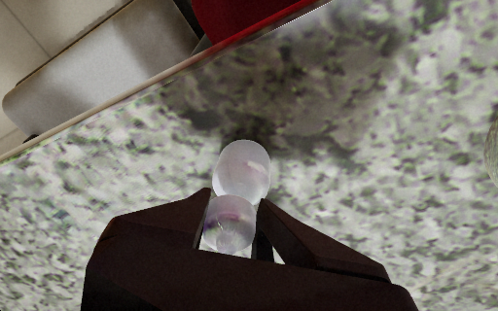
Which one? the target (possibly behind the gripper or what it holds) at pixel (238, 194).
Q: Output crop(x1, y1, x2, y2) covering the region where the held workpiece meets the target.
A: crop(160, 130, 310, 280)
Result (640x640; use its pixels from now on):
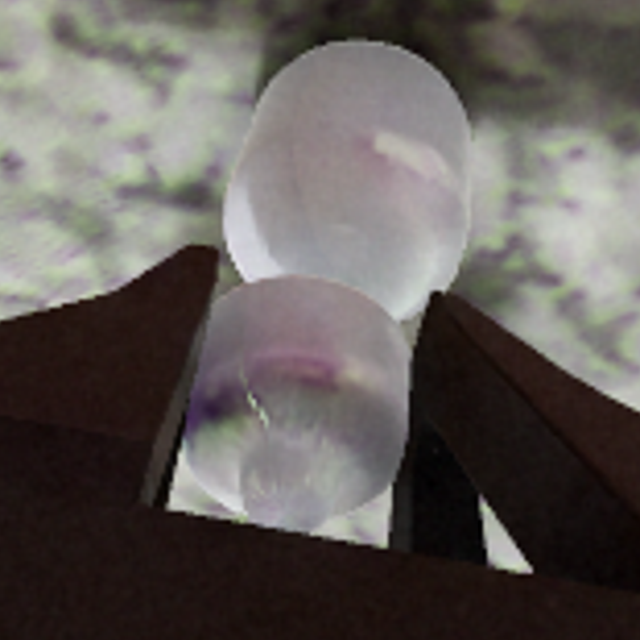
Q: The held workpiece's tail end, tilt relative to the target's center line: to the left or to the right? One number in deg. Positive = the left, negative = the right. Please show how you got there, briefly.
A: Leading end at [300, 355]
20 mm back along its center line: [287, 505]
If it were straight, that would be at [270, 501]
The difference has a component of 17.5 px to the right
At about 10.84 px/mm, that's 17.5 / 10.84 = 1.6 mm
Its tail end leans asin(1.6 / 20) = 5° that way, so its leading end points to the left
Final answer: -5
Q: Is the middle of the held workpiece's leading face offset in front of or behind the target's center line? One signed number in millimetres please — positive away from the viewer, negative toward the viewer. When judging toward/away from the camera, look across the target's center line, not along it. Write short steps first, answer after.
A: Leading end at [300, 355], target at [335, 273]
Gap along the axis ≈ 22.5 mm
Pushed straight on, it lands at [328, 222]
Its miss has a component of 48.8 px toward the viewer
Scale that way ≈ 6.87 px/mm
Offset = 48.8 / 6.87 = 7.1 mm
Final answer: -7.1
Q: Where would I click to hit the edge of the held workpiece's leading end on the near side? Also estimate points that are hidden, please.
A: [317, 270]
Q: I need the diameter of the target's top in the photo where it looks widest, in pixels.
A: 146 px
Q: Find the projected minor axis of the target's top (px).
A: 114 px
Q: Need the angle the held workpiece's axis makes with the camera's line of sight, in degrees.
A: 43°
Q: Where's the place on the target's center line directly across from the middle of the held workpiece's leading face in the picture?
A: [308, 409]
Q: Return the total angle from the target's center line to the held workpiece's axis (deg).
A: 5°
